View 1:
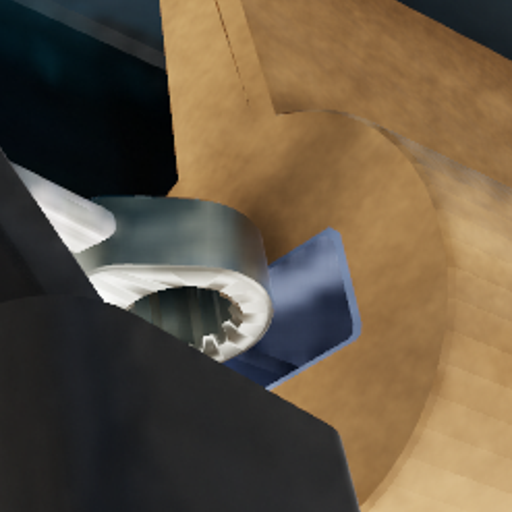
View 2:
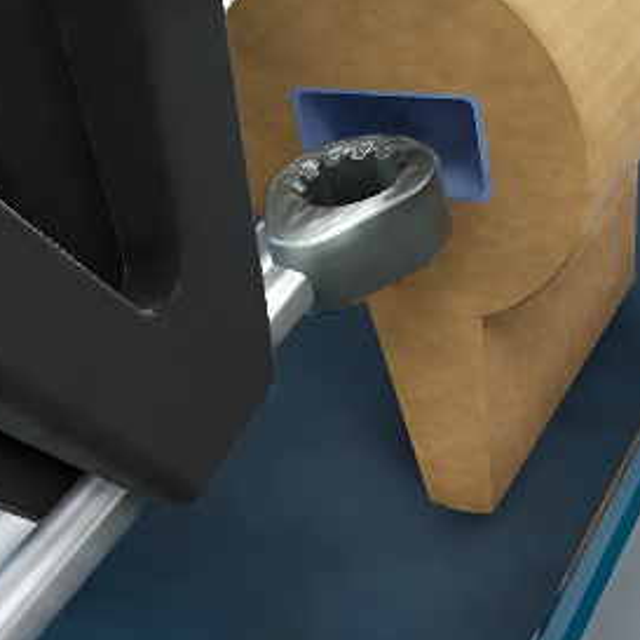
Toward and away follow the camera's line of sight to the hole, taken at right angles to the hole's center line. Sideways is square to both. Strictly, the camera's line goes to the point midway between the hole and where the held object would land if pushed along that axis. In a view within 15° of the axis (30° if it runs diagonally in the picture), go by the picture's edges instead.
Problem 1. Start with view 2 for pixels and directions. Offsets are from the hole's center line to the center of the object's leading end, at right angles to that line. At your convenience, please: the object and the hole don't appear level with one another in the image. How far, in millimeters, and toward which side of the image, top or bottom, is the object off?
Toward the bottom, 2.0 mm

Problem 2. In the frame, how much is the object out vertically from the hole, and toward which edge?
2.0 mm, toward the bottom edge

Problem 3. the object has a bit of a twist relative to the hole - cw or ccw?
ccw

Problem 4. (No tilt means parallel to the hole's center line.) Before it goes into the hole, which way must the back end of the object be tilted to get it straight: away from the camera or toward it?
The back end must be tilted 2° toward the camera.

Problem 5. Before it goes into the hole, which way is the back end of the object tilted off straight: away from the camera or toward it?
The back end is tilted 2° away from the camera.

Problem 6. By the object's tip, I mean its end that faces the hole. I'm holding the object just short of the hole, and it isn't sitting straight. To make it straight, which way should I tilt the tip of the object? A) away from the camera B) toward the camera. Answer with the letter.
A

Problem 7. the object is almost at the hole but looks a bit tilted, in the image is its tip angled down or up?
its tip is angled up.

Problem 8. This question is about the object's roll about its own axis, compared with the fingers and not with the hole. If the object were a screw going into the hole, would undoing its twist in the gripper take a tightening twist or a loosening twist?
It would take a loosening twist of 8 degrees.
